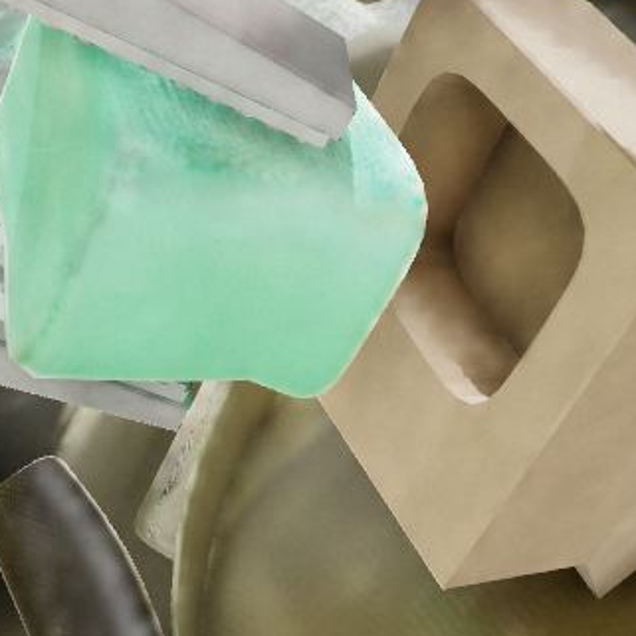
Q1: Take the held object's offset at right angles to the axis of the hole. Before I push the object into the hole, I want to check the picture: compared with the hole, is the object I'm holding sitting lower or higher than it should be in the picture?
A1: higher

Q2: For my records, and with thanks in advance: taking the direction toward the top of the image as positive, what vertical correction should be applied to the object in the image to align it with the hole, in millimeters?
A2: -0.9 mm

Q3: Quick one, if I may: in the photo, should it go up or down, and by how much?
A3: Down, 0.9 mm

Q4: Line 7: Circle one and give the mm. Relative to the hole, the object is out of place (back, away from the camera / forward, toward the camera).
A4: Back, away from the camera, 1.4 mm

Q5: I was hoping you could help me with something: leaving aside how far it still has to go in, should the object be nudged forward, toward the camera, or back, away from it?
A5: forward

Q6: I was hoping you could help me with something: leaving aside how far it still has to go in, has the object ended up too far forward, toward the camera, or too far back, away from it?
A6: back

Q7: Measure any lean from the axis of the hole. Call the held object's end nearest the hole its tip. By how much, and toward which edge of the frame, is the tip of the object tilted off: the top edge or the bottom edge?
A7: 5° toward the bottom edge

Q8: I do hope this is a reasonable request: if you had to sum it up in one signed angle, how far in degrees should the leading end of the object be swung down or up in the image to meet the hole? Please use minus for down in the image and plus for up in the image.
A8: +5°
